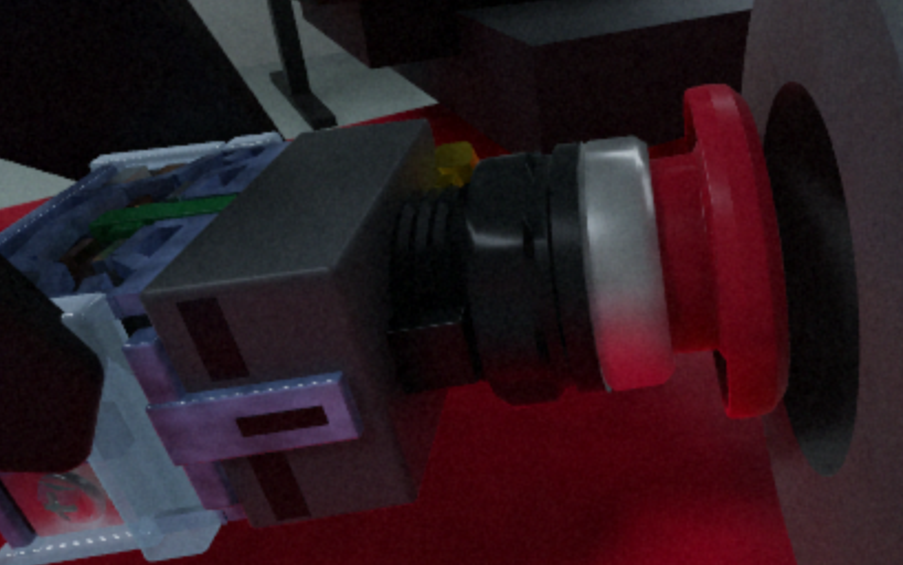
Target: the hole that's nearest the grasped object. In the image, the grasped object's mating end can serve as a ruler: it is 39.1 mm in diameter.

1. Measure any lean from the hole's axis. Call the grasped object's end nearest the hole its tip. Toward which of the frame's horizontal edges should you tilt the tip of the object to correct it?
Toward the bottom edge
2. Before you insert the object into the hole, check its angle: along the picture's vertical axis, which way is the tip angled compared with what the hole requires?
Up
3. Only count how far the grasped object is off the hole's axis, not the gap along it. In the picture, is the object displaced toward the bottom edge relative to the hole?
No
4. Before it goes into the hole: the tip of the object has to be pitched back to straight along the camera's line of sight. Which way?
Away from the lens
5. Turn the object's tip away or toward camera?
away
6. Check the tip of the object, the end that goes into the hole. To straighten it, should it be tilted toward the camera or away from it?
Away from it
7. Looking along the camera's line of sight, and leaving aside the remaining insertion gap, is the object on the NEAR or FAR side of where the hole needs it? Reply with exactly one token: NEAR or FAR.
FAR
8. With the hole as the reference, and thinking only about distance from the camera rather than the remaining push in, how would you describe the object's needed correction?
Closer to the camera
